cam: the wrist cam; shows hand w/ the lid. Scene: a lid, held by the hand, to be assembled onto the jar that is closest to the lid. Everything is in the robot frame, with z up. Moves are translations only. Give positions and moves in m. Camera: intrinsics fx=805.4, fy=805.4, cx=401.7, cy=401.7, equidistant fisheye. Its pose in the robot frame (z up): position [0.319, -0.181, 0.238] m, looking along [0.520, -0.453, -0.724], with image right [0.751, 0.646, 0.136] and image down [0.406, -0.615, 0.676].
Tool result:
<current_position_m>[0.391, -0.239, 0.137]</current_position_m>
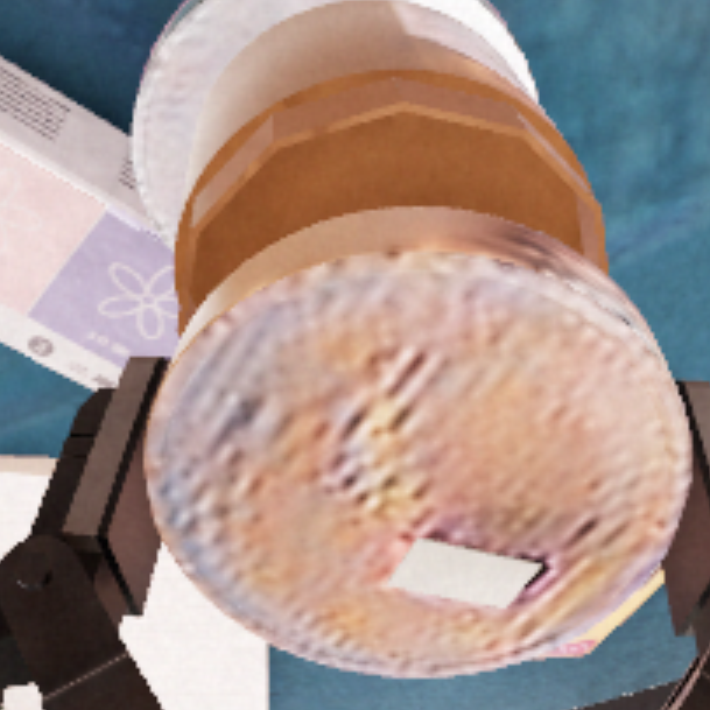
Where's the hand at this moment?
[0.391, -0.239, 0.137]
